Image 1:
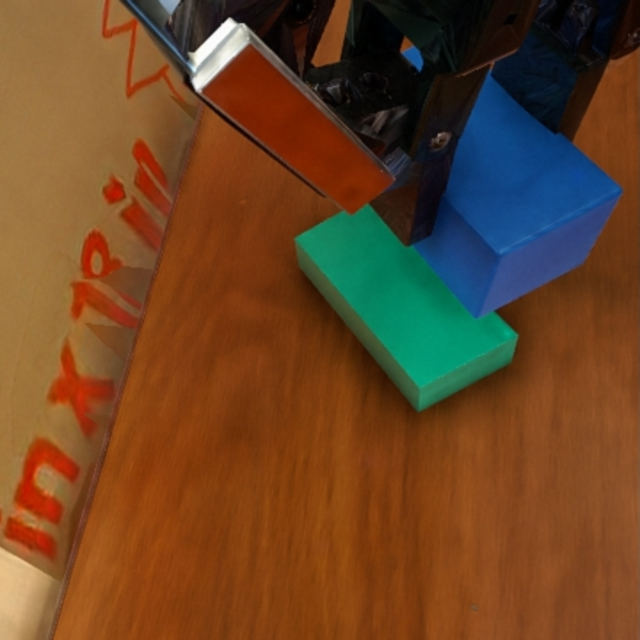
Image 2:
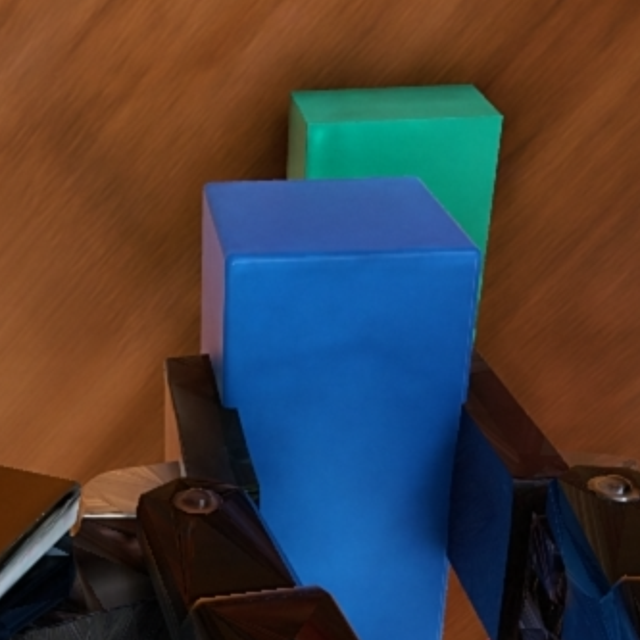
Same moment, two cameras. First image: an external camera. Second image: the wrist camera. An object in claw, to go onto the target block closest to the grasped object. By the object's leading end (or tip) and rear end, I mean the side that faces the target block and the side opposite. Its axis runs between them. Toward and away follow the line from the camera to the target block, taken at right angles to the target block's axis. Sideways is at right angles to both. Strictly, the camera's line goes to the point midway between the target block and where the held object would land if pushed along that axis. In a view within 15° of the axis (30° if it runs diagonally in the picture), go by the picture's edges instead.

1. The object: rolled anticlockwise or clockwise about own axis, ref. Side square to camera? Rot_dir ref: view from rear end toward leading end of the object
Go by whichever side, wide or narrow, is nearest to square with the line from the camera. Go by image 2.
clockwise
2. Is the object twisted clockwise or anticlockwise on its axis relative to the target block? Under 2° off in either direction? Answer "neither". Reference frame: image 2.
neither
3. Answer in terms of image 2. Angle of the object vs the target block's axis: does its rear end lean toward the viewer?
yes
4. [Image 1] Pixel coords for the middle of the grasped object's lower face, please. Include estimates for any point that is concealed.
(451, 208)
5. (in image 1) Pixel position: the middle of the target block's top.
(396, 282)
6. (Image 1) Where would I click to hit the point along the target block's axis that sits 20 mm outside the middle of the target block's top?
(397, 238)
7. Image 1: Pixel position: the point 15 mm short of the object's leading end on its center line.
(460, 172)
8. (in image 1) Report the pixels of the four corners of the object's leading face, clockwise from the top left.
(337, 160), (431, 110), (585, 264), (475, 321)
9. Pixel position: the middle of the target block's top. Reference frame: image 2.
(388, 306)
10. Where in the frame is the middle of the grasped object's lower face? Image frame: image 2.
(301, 379)
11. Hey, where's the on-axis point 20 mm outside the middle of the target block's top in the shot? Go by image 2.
(422, 373)
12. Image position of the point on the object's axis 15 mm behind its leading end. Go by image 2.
(321, 428)
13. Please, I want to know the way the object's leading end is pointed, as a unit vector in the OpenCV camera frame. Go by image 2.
[-0.01, -0.38, 0.93]
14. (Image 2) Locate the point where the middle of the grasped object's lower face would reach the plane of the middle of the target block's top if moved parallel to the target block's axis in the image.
(281, 319)
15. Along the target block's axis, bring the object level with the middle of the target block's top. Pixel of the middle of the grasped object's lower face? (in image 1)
(446, 249)
